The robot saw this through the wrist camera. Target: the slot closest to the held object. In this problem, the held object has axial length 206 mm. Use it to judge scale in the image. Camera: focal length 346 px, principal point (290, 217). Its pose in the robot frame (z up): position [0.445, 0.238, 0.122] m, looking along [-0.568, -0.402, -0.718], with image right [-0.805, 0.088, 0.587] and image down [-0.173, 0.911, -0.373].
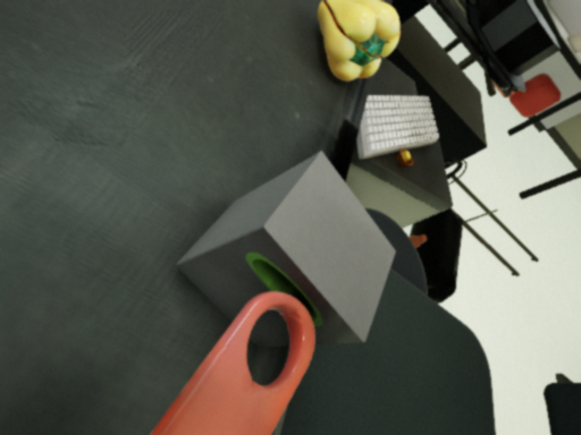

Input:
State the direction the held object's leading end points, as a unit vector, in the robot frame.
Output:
[-0.64, -0.77, 0.00]
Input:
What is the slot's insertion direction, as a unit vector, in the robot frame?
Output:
[-0.62, -0.78, 0.00]
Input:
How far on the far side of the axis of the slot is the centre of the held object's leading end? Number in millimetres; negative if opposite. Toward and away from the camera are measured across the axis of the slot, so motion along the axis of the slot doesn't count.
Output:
-2.3
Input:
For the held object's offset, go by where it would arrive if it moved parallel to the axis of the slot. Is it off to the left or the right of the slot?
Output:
right
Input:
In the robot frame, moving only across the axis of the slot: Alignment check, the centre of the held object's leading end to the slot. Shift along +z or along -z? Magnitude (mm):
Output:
-z, 4.0 mm
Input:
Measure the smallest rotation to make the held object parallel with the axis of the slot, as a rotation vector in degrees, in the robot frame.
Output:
[0, 0, 1]
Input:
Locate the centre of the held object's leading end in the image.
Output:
(296, 304)
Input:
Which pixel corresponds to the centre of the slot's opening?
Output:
(285, 290)
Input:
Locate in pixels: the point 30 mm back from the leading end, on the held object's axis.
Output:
(237, 407)
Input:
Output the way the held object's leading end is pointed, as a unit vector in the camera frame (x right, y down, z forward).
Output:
[0.45, -0.59, 0.67]
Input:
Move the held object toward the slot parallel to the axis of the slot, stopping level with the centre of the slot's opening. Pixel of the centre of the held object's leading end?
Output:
(301, 295)
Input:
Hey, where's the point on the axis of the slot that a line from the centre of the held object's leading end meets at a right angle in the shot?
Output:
(280, 299)
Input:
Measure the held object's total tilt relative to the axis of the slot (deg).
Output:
1 degree
